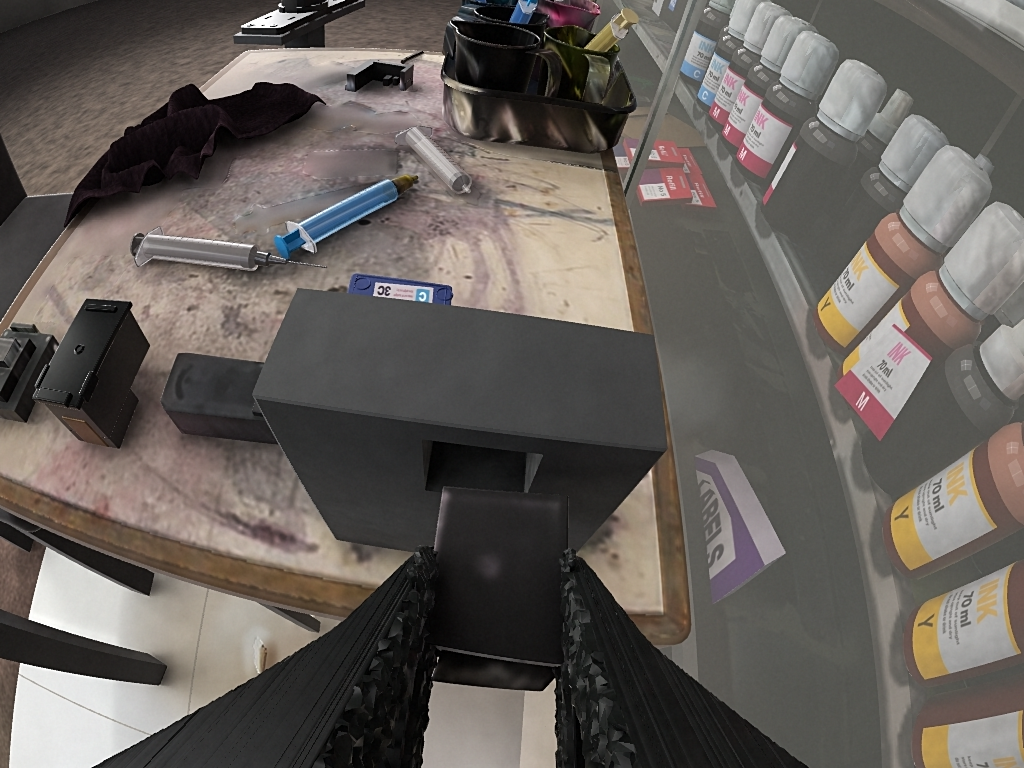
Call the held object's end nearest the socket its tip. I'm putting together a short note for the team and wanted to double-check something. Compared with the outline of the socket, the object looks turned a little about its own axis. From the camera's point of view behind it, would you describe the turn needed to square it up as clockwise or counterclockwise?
Clockwise

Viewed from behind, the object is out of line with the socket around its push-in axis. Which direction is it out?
Counterclockwise

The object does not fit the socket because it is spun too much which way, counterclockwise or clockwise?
counterclockwise

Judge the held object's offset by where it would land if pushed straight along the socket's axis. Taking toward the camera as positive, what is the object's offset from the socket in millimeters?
4.8 mm

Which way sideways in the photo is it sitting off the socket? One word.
right

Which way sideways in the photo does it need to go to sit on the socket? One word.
left
